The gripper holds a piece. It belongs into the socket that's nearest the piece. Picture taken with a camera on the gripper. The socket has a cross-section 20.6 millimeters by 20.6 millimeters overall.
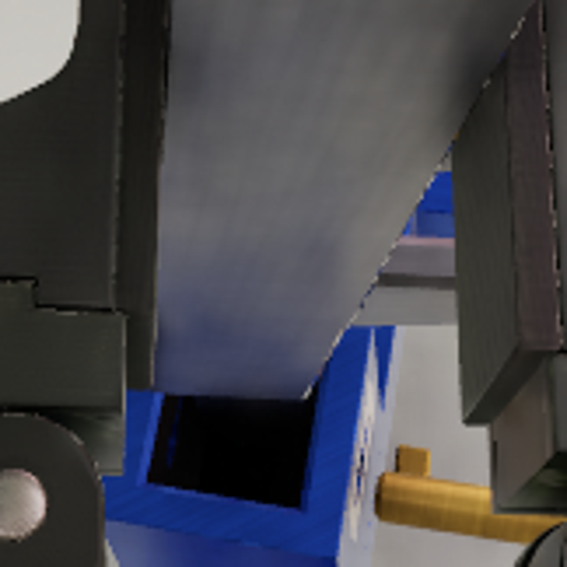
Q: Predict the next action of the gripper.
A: Swing the piece's top 5° left and 12° farther from the camera, pivoting on its bottom. Roll it 8° clockwise, as seen from its top. Move the piece 2.5 mm left and 5.4 mm closer to the camera. Then push it straight in.
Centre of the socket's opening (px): [234, 418]
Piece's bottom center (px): [228, 316]
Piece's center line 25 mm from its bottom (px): [238, 276]
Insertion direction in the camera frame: [0.15, 0.52, 0.84]
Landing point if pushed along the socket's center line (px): [243, 375]
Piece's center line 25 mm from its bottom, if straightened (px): [209, 237]
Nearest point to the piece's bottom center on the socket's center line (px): [219, 361]
